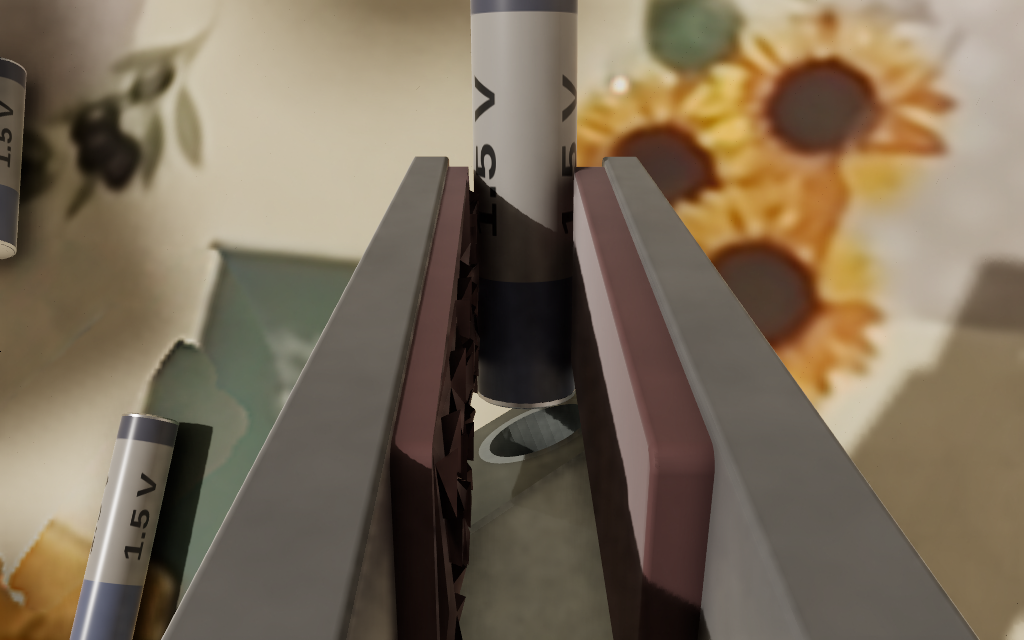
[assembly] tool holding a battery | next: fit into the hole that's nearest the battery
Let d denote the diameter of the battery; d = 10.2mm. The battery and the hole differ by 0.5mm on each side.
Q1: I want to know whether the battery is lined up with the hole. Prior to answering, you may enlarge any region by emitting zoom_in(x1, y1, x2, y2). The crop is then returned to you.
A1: zoom_in(200, 0, 730, 530)
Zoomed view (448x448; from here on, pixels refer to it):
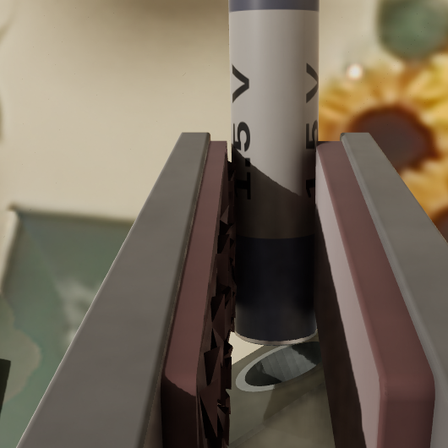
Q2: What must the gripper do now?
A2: Tilt the battery's rear end 20.7° to the left, pivoting on its leading end. Then guide it straight in.
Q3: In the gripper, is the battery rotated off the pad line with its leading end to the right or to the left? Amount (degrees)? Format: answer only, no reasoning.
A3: 0.5° right
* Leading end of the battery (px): (275, 342)
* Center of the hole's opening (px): (286, 363)
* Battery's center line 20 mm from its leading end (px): (274, 182)
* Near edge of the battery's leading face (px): (280, 356)
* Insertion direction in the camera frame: [0.36, 0.90, 0.24]
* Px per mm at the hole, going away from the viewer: 2.8
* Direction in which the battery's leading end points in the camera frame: [0.01, 0.97, 0.24]
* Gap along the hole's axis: 3 mm
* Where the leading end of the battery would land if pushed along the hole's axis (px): (284, 364)
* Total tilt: 20.8°
